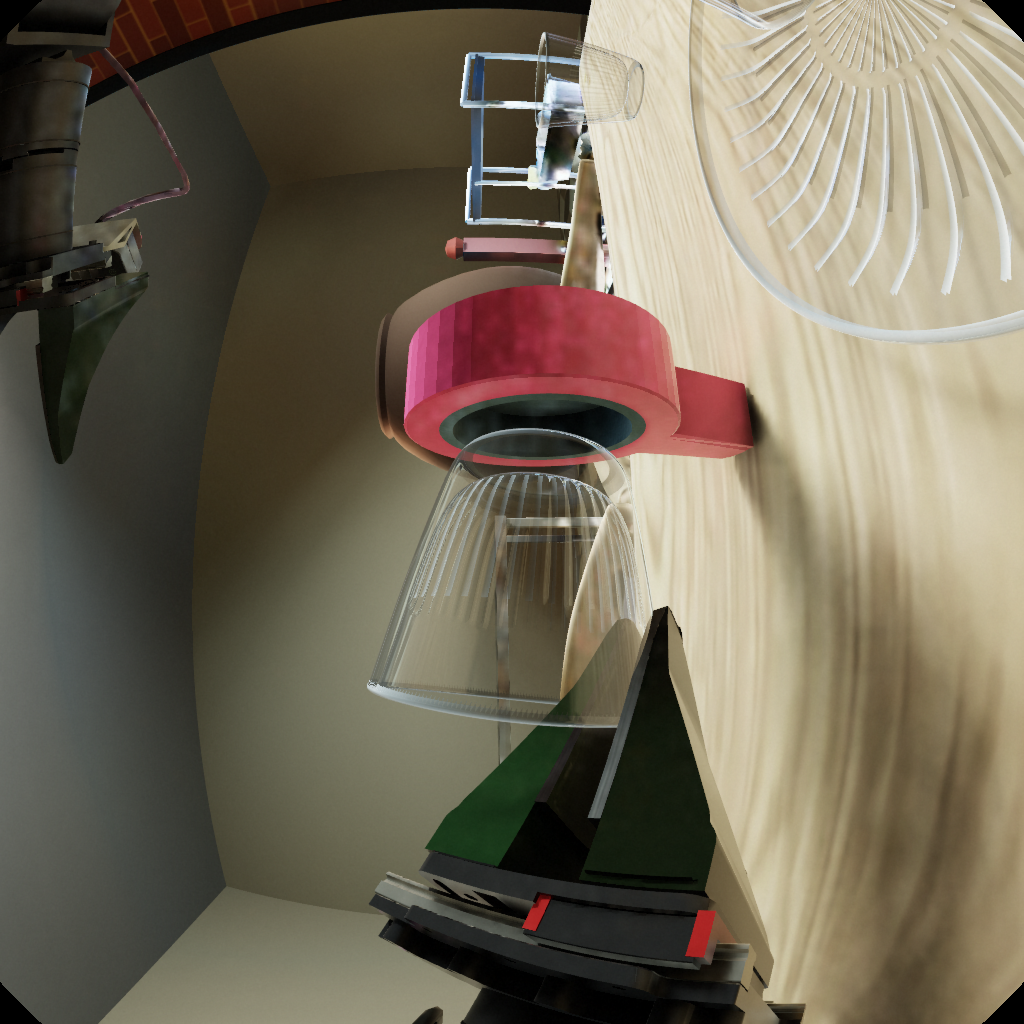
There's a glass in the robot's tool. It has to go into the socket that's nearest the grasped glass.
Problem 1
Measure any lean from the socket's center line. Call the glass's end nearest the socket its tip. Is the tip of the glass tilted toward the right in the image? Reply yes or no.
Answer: yes
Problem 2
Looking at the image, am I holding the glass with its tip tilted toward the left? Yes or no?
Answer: No
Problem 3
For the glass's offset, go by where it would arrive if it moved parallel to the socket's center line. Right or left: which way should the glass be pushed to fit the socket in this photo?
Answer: It should be pushed to the right.
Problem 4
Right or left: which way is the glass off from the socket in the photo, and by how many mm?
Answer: Left, 1 mm
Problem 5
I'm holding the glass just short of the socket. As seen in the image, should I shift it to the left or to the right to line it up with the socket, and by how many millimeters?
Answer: To the right, 1 mm
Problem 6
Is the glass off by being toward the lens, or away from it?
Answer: Toward the lens, 13 mm.
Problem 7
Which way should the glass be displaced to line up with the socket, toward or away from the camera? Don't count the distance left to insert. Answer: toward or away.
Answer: away
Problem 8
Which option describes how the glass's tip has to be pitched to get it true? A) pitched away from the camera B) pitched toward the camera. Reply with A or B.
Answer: B
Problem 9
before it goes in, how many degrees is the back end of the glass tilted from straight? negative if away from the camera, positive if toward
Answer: +10.8°
